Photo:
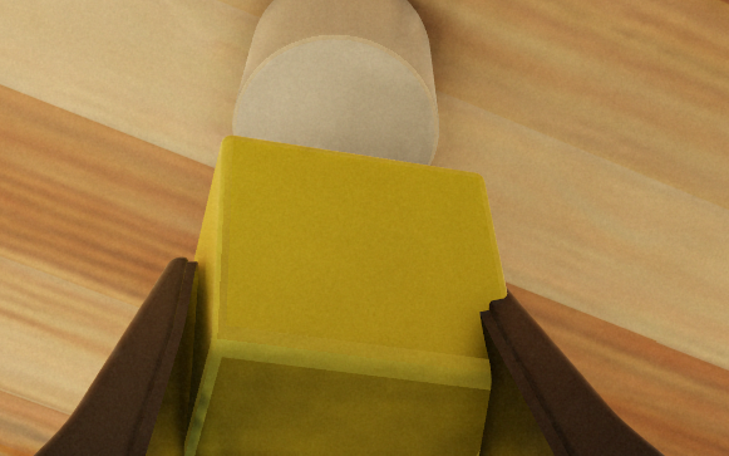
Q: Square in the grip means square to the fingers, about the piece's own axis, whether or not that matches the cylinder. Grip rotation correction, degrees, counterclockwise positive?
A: +11.4°
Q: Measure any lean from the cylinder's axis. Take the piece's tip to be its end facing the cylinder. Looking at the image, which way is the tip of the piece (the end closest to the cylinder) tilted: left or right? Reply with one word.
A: left
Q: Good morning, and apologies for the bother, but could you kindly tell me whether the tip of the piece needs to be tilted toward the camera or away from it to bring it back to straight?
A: Away
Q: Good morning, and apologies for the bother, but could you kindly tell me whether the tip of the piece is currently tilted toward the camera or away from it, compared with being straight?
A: Toward
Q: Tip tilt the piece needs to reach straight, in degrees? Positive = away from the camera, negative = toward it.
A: +15.0°
